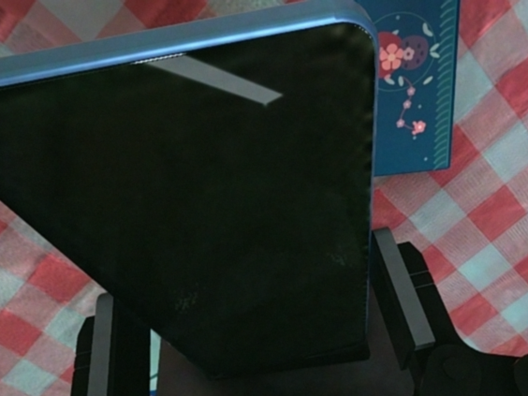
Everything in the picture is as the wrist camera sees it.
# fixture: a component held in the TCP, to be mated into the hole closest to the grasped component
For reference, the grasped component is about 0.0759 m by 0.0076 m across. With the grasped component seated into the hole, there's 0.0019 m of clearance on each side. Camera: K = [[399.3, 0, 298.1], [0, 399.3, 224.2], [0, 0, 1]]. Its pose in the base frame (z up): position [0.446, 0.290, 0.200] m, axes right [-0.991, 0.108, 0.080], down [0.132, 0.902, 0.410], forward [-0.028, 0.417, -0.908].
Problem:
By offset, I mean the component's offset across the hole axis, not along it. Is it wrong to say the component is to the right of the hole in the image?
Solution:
No
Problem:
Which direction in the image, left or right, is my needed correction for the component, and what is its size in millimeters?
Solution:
Left, 0.7 mm
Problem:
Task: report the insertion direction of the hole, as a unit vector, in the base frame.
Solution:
[0.00, 0.87, -0.49]
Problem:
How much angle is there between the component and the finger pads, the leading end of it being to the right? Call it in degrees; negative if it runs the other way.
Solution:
0
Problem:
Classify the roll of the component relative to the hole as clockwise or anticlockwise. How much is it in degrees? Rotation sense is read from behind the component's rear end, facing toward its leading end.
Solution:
anticlockwise, 5°
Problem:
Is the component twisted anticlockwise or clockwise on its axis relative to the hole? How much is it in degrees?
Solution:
anticlockwise, 5°
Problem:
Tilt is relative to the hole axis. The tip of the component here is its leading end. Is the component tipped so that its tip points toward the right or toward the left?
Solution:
Its tip points toward the right.
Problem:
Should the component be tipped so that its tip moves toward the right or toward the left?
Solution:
Its tip should move toward the left.
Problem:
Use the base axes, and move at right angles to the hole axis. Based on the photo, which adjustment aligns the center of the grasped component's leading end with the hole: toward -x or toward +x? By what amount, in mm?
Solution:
+x, 0.7 mm
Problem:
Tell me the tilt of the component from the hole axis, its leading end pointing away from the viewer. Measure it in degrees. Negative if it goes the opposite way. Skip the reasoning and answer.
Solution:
1
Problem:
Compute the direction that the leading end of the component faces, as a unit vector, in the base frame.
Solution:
[-0.07, 0.86, -0.51]
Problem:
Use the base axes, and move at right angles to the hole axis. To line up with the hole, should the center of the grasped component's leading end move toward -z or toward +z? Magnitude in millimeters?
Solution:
+z, 0.3 mm
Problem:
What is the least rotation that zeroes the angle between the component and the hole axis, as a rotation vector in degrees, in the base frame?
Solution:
[1, -2, -3]
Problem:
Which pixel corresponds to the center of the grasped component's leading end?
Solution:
[288, 354]
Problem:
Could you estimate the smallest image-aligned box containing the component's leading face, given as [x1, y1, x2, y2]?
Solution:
[217, 332, 358, 376]
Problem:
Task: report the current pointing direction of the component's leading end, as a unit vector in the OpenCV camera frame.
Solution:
[0.12, 0.56, 0.82]
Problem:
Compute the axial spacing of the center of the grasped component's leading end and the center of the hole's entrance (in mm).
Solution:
4.3 mm
